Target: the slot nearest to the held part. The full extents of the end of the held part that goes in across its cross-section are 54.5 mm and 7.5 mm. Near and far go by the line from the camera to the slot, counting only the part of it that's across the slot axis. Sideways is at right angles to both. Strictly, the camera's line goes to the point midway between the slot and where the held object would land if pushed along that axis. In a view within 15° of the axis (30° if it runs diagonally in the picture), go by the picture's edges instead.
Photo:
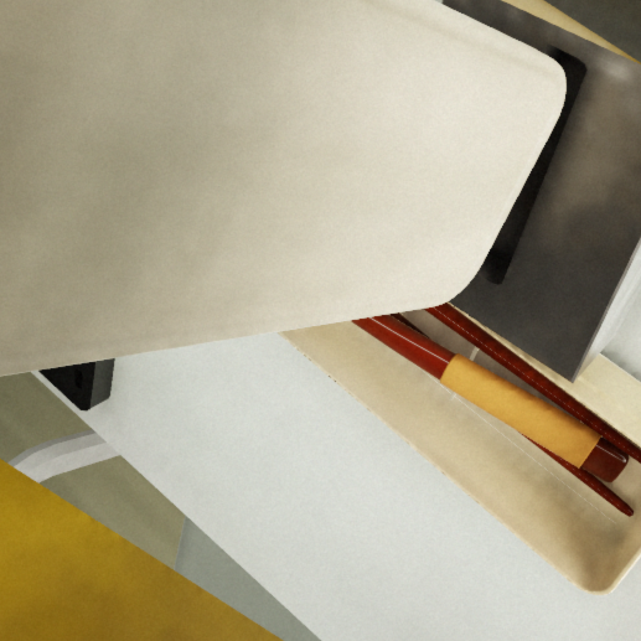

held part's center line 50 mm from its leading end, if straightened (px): (355, 265)
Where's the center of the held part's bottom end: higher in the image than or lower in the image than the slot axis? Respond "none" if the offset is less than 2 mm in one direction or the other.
none
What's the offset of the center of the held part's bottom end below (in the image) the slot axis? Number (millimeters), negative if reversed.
1.0
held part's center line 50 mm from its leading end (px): (355, 169)
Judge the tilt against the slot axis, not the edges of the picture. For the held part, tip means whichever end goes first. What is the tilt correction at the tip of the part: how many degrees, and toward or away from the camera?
8° toward the camera
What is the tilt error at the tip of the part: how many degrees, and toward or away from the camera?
8° away from the camera
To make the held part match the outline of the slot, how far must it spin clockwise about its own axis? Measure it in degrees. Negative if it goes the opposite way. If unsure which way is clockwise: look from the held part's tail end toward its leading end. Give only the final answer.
-1
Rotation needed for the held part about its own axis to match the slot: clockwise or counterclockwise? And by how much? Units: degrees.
counterclockwise, 1 degree
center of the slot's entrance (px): (522, 173)
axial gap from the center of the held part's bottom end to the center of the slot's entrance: 9.9 mm
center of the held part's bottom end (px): (508, 186)
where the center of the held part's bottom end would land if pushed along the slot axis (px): (529, 175)
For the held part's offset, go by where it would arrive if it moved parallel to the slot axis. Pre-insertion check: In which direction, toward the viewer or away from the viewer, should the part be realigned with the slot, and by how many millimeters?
Away from the viewer, 1.4 mm
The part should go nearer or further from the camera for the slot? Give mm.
Further, 1.4 mm.
